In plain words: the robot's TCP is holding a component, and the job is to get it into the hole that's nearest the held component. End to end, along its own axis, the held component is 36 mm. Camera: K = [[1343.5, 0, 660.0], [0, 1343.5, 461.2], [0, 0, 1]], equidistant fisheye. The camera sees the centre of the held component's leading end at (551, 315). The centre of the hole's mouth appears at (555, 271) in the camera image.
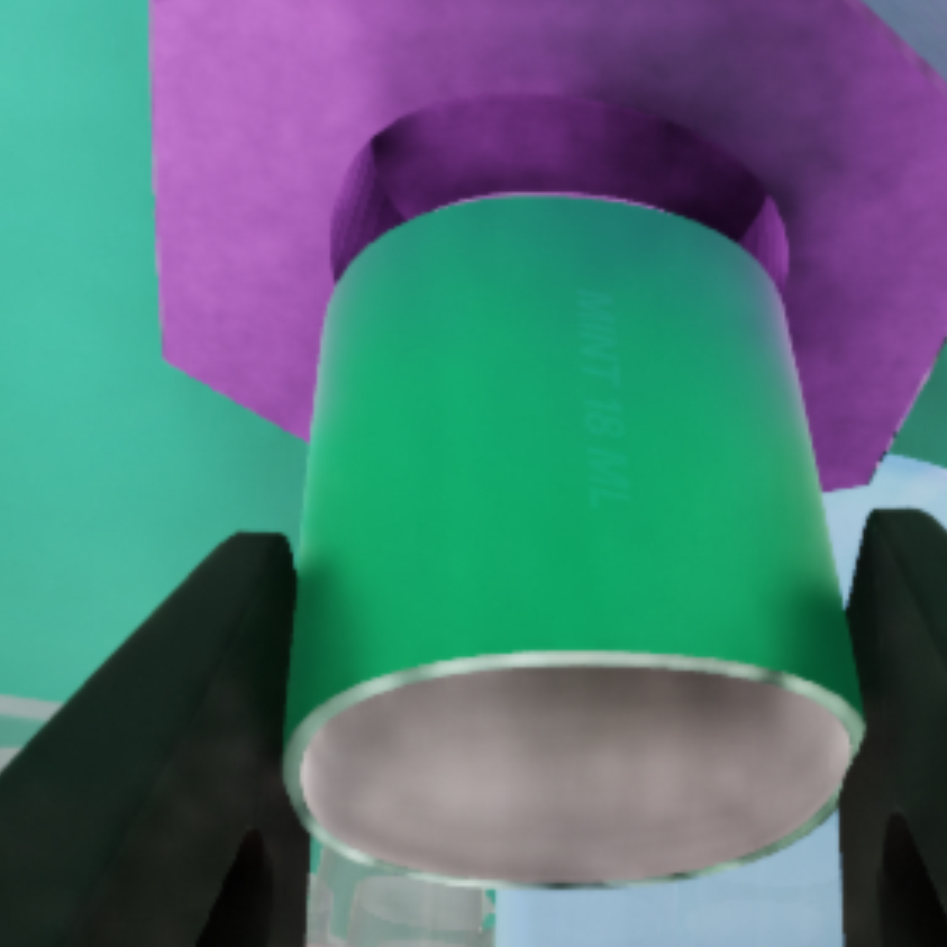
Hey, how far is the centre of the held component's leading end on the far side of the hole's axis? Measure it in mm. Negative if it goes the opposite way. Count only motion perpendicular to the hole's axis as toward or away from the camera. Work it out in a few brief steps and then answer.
Leading end at (551, 315), hole at (555, 271)
Gap along the axis ≈ 2.7 mm
Pushed straight in, it lands at (555, 289)
Its miss has a component of 17.2 px to the far side
Scale that way ≈ 10.65 px/mm
Offset = 17.2 / 10.65 = 1.6 mm
=> 1.6
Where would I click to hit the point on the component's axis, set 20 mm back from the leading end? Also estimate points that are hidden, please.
(562, 554)
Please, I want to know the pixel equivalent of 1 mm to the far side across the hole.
10.8
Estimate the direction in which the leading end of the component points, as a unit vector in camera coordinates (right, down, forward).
[-0.08, -0.77, 0.63]
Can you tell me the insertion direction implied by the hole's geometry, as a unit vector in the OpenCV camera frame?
[0.03, -0.76, 0.65]
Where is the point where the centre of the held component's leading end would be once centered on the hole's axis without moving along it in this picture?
(551, 298)
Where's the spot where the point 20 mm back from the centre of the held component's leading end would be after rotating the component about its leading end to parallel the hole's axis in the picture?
(521, 551)
